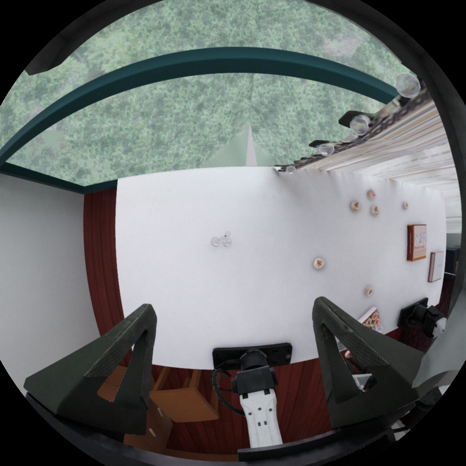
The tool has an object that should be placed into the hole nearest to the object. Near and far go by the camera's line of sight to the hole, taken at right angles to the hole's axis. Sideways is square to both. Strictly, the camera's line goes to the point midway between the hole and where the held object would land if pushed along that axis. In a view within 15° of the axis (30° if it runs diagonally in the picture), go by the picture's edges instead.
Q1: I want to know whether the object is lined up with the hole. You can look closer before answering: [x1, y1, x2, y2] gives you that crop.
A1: [300, 290, 400, 390]
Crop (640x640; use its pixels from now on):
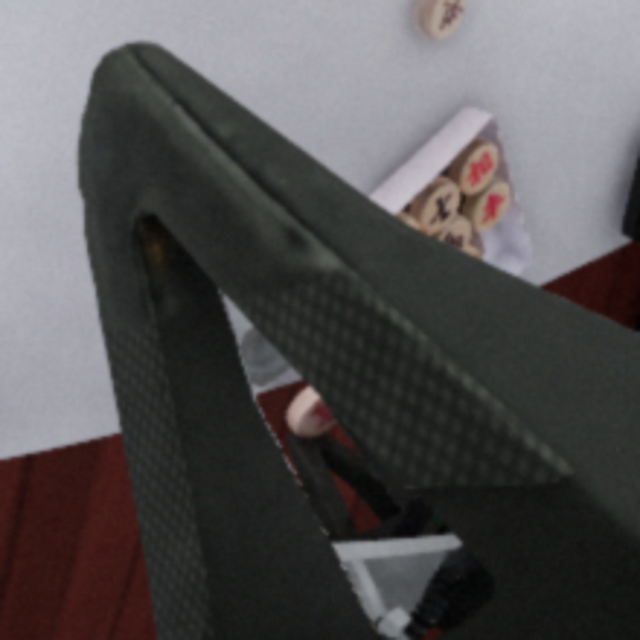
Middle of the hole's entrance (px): (274, 346)
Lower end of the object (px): (313, 401)
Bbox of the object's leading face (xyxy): [285, 376, 340, 425]
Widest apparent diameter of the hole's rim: 70 px
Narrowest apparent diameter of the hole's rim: 40 px
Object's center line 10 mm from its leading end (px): (324, 415)
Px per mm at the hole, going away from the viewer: 1.4
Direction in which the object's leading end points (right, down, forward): [0.02, -0.11, 0.99]
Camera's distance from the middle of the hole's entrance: 55.9 cm
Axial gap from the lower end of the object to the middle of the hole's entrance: 43 mm
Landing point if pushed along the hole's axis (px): (262, 349)
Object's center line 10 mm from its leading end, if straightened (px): (325, 413)
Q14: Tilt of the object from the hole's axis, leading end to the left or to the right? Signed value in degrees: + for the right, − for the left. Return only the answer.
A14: 5
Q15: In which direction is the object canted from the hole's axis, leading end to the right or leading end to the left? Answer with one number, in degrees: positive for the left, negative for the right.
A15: -5
